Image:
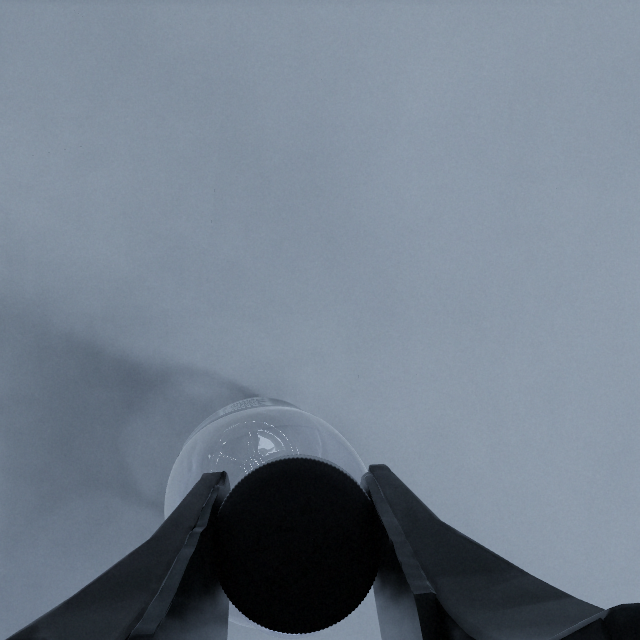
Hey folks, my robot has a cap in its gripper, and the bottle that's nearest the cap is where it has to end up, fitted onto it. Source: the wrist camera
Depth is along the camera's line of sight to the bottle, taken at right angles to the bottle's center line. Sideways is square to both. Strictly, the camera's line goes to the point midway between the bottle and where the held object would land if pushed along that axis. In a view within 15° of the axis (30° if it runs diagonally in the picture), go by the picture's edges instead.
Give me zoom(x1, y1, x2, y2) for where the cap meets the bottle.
zoom(130, 280, 490, 640)
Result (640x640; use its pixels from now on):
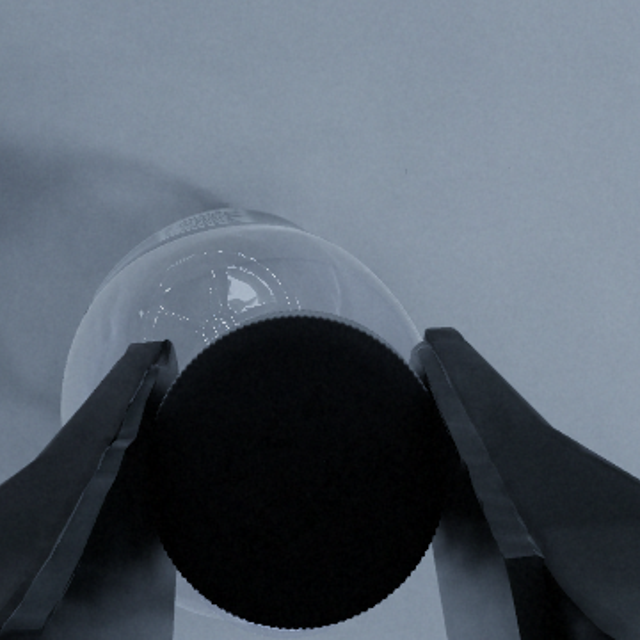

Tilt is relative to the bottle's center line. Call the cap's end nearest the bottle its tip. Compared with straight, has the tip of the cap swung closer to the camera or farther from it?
farther

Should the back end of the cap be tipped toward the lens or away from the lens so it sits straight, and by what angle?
Away from the lens, 8.5°

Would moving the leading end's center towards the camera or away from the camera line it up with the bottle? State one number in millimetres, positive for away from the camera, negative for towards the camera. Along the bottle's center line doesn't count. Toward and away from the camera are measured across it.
8.7

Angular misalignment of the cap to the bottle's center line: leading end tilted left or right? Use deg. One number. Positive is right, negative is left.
4.6

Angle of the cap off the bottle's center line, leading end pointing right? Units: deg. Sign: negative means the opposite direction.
4.6
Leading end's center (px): [298, 451]
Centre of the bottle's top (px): [294, 521]
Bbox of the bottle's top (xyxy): [184, 410, 401, 634]
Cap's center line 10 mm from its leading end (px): [297, 465]
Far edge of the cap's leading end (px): [356, 585]
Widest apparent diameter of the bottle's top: 230 px
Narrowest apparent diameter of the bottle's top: 214 px
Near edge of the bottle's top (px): [249, 420]
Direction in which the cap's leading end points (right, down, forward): [-0.02, 0.17, 0.99]
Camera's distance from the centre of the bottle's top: 14.9 cm
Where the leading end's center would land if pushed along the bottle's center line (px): [291, 437]
